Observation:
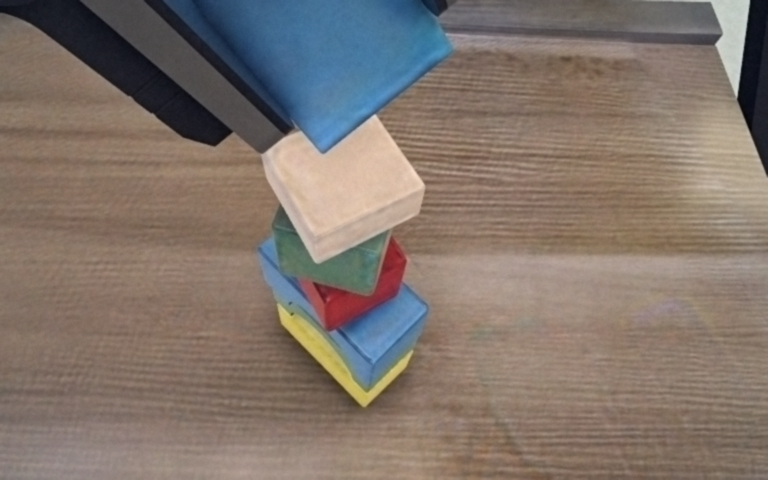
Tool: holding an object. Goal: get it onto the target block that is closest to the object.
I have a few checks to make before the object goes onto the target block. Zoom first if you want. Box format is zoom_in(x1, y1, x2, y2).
zoom_in(220, 0, 560, 340)
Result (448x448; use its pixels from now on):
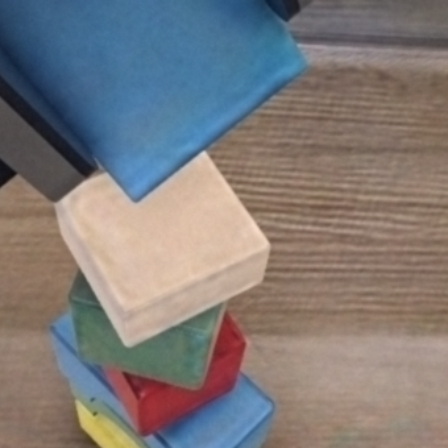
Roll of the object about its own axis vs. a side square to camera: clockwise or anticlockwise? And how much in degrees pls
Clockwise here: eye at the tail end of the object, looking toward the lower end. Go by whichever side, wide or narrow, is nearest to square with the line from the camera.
3° anticlockwise
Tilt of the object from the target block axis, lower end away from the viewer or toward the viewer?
Away
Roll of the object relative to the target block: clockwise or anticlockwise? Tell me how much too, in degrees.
2° anticlockwise
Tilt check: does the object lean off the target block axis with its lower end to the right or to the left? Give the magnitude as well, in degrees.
20° right
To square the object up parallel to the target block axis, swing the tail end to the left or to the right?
Right
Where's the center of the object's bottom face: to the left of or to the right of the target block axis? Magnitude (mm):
0.0 mm
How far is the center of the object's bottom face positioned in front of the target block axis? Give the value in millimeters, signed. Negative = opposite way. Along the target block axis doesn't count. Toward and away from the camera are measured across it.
-0.3
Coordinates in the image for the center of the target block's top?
(162, 217)
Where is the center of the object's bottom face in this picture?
(165, 65)
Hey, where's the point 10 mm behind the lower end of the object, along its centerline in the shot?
(139, 27)
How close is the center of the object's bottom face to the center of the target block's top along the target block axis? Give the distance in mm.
36.2 mm
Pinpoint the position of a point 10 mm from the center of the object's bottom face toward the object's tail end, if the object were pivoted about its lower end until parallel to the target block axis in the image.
(166, 6)
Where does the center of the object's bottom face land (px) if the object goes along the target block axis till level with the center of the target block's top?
(162, 216)
